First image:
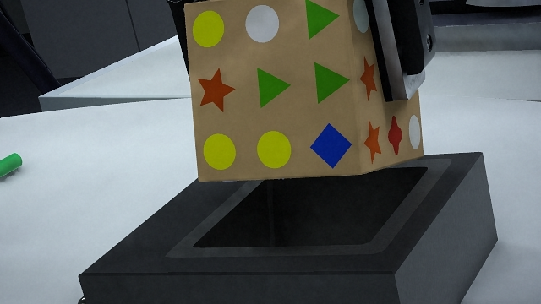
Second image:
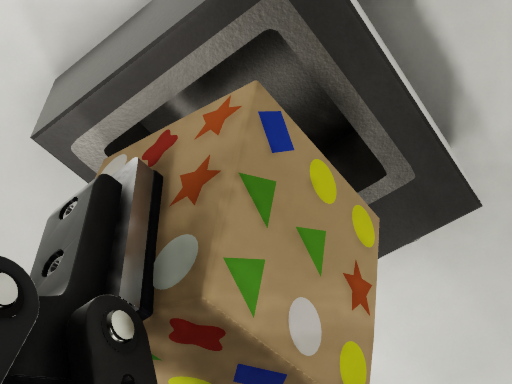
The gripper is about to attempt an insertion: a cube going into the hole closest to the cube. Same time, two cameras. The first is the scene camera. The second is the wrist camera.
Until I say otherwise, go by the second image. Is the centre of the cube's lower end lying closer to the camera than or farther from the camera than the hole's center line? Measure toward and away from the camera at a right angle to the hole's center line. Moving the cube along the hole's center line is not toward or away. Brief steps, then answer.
The second image: leading end at (240, 185), hole at (249, 163)
The first image: leading end at (315, 171), hole at (314, 205)
Let g be the gap along the axis, d the offset away from the second image's camera, and s the offset to the right in the second image
s ≈ -2.8 mm
In the second image it looks 5.9 mm out along the axis: 0.61 g + 0.79 d + 0.01 s = 5.9
In the first image it looks 10.3 mm out along the axis: 0.94 g + 0.31 d - 0.17 s = 10.3
Solving: g = 10.7 mm, d = -0.8 mm
Final answer: Closer
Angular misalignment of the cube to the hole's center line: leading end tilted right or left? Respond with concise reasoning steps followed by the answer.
Leading end at (240, 185)
50 mm back along its center line: (198, 364)
If it were straight, that would be at (250, 345)
The difference has a component of 55.6 px left
At about 4.87 px/mm, that's 55.6 / 4.87 = 11.4 mm
Its back end leans asin(11.4 / 50) = 13° that way, so its leading end points right
Final answer: Right
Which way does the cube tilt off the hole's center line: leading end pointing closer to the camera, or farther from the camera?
Closer
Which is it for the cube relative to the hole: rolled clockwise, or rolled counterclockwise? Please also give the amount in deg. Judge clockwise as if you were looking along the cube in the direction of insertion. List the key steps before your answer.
Across its leading end, its midline runs from (171, 121) to (298, 239)
Matched to the hole, that would run from (172, 120) to (296, 239)
So it's rolled about 1° counterclockwise
Final answer: 1 degree counterclockwise
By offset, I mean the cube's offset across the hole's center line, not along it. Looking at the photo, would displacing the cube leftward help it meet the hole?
No
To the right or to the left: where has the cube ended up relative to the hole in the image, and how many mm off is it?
To the left, 2.8 mm
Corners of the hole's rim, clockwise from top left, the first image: (189, 248), (270, 174), (431, 165), (367, 245)
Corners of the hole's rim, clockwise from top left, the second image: (98, 150), (274, 23), (389, 174), (231, 262)
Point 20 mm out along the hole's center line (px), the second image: (253, 210)
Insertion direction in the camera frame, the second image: [-0.06, -0.65, 0.76]
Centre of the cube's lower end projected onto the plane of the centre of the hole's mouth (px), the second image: (239, 161)
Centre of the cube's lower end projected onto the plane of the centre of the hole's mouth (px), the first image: (322, 203)
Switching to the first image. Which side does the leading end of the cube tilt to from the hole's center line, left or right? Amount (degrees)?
7 degrees left
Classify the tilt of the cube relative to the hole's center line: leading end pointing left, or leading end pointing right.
Left
